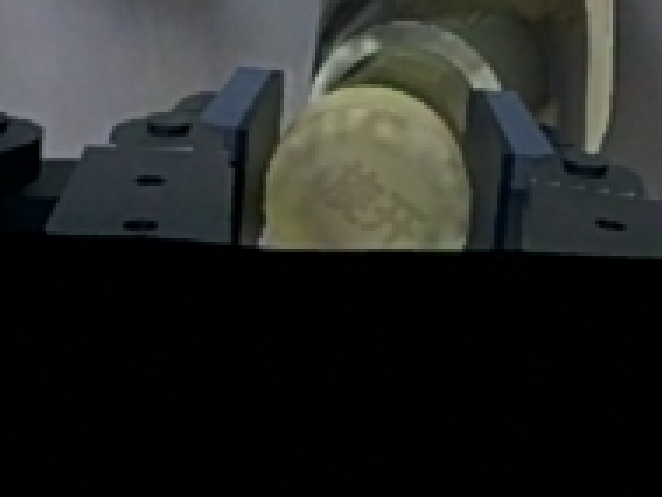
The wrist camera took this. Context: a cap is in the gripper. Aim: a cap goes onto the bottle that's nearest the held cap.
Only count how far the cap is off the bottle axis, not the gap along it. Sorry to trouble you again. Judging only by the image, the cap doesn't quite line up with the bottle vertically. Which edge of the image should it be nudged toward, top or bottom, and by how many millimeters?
Top, 4.3 mm

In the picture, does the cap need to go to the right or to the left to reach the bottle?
It needs to go to the right.

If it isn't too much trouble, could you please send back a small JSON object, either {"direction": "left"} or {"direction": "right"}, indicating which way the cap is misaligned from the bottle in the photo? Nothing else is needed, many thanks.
{"direction": "left"}

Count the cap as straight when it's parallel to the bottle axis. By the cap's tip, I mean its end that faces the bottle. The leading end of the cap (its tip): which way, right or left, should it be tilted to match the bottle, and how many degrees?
Right, 13.7°
